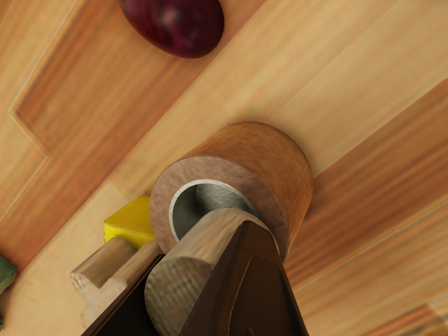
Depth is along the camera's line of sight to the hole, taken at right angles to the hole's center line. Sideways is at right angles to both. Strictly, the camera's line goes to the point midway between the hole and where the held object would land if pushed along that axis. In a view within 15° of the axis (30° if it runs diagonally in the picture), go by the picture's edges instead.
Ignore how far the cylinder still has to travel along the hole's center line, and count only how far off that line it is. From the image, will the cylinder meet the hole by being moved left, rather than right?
Yes
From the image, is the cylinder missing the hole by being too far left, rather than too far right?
No
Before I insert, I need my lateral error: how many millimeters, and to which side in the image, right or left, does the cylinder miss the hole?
9.6 mm, right
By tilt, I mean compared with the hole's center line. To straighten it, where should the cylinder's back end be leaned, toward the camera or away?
It should be leaned away from the camera.
